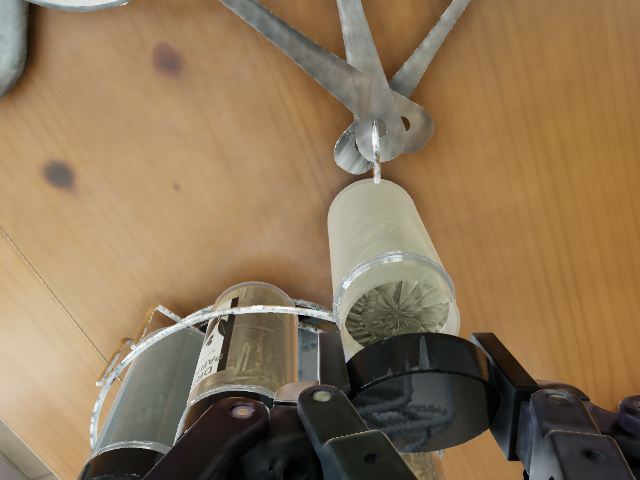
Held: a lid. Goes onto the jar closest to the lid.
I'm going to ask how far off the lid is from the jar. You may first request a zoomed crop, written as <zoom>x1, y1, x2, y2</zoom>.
<zoom>270, 200, 550, 480</zoom>
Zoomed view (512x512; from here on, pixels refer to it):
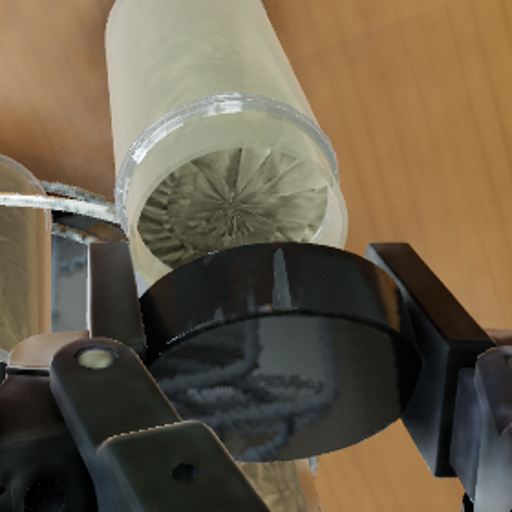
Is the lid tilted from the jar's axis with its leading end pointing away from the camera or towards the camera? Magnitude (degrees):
Towards, 14°
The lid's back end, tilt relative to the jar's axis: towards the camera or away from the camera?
Away
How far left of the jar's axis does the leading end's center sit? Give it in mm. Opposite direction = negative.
-0.1
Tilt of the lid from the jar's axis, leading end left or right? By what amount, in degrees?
Right, 4°
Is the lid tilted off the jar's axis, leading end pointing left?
No
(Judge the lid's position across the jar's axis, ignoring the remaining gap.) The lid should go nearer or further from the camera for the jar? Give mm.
Nearer, 2.2 mm.
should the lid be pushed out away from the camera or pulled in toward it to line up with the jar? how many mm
pulled in toward the camera, 2.2 mm
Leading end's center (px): (263, 327)
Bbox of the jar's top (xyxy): [128, 140, 349, 320]
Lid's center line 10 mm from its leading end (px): (273, 382)
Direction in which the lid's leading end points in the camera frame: [-0.01, -0.66, 0.75]
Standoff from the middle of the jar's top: 21.9 mm
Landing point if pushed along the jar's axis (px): (241, 244)
